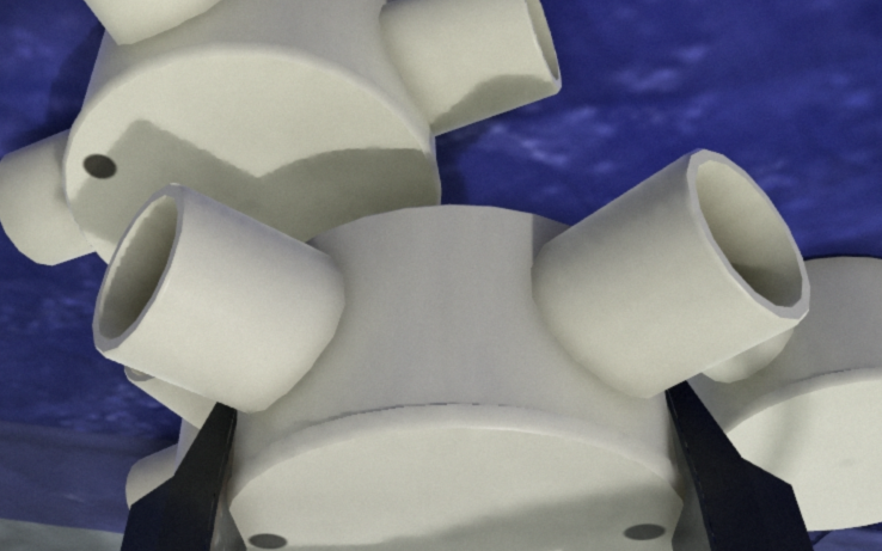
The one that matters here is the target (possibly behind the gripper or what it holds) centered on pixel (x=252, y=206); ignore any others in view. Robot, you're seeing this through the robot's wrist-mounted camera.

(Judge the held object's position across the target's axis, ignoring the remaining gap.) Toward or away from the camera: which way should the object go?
Toward the camera

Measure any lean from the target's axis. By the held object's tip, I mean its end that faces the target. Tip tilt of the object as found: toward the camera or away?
As found, the tip is tilted 5.0° toward the camera.

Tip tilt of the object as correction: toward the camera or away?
As correction, the tip should be tilted 5.0° away from the camera.

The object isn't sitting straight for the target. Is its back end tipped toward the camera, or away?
Away

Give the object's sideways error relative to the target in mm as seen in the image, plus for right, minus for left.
+33.4 mm

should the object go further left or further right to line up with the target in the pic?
further left
